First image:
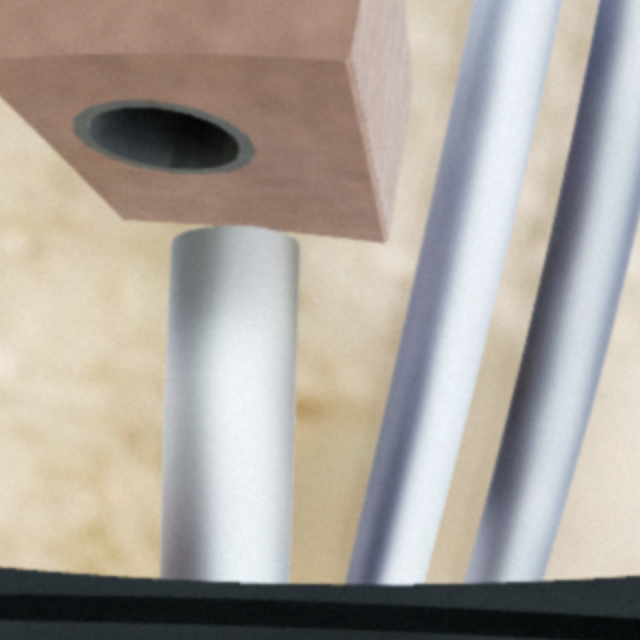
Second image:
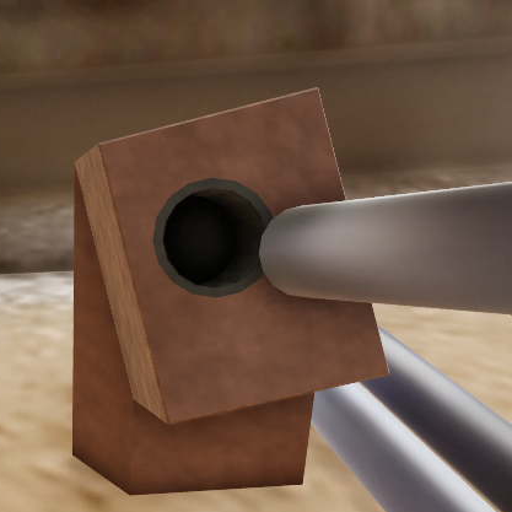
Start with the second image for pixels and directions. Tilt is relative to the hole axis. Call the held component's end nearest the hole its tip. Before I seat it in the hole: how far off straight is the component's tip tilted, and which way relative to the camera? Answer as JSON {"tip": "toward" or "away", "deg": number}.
{"tip": "toward", "deg": 8}
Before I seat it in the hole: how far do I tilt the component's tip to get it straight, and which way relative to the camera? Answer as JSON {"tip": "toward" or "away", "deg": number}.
{"tip": "away", "deg": 8}
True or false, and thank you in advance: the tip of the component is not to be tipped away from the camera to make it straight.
False
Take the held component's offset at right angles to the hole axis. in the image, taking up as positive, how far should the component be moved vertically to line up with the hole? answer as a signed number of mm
+2.5 mm
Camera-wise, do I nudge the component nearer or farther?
nearer
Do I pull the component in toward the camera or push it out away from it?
Pull it in toward the camera, 7.8 mm.
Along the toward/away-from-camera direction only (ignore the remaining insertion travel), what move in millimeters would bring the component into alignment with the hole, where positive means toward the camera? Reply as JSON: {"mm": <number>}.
{"mm": 7.8}
